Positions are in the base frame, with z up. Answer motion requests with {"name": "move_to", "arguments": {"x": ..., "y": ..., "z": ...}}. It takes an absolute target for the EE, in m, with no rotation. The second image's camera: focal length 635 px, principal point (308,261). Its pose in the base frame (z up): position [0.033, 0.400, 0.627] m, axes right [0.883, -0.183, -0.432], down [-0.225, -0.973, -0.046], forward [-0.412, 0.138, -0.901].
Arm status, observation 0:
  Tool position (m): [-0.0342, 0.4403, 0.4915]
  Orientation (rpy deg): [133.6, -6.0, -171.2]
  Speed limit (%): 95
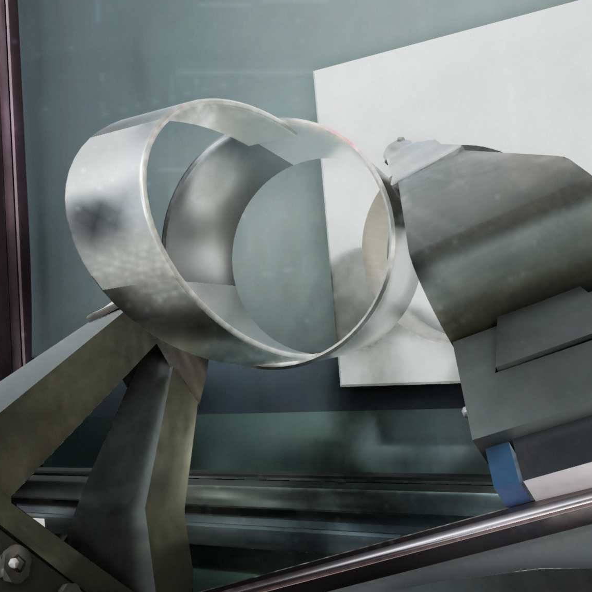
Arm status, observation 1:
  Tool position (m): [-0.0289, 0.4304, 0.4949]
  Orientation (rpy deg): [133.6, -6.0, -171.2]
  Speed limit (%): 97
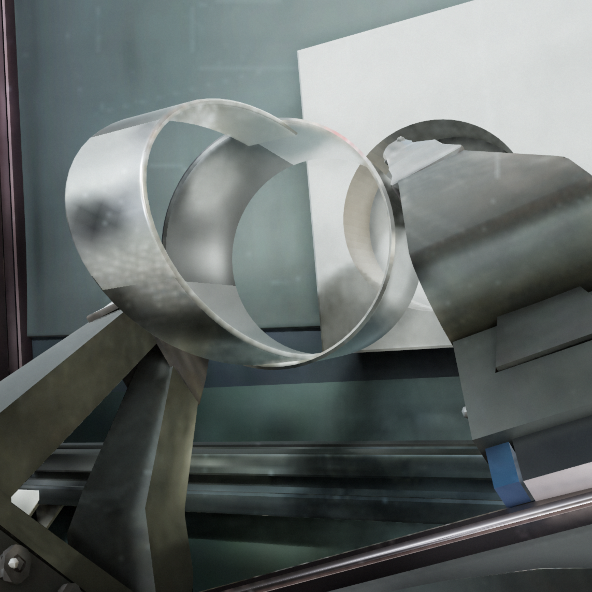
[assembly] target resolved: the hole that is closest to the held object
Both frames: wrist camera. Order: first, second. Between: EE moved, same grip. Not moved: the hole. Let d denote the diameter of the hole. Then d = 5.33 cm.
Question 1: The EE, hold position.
{"name": "move_to", "arguments": {"x": -0.0289, "y": 0.4304, "z": 0.4949}}

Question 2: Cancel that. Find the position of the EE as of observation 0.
[-0.0342, 0.4403, 0.4915]

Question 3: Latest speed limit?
97%
